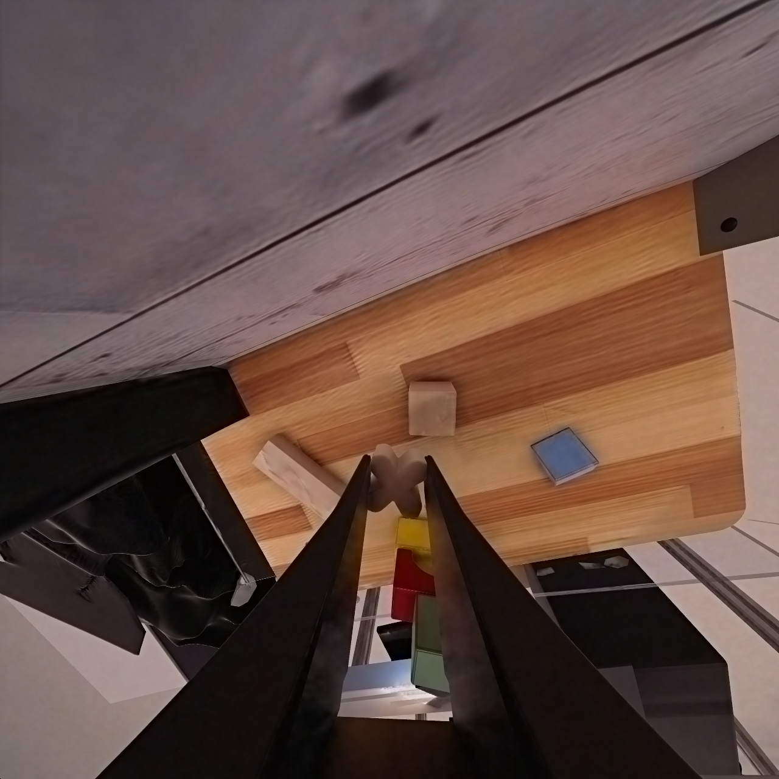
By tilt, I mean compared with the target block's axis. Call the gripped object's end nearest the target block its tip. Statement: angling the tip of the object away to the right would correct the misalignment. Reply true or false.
true

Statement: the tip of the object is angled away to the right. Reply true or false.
false

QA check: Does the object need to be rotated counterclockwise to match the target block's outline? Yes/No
Yes

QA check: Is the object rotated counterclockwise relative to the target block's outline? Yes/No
No

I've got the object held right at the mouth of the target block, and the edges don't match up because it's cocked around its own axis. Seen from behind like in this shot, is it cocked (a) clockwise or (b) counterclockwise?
a

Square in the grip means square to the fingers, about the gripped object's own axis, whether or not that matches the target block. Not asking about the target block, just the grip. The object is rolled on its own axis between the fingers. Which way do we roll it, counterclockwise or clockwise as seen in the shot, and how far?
Counterclockwise, 8°

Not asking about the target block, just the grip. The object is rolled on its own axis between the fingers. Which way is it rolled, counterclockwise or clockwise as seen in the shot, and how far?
Clockwise, 8°

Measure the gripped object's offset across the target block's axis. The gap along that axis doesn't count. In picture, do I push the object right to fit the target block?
Yes

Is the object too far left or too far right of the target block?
left

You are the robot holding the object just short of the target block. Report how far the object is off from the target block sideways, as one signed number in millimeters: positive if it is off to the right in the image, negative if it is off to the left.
-19.1 mm

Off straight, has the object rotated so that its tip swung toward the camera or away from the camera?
Away from the camera

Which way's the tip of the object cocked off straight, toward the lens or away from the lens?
Away

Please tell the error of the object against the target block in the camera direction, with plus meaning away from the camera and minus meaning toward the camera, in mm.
+19.2 mm

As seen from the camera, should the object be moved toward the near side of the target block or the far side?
near

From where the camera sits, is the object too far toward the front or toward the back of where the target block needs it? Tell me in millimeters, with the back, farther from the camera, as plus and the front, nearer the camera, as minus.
+19.2 mm
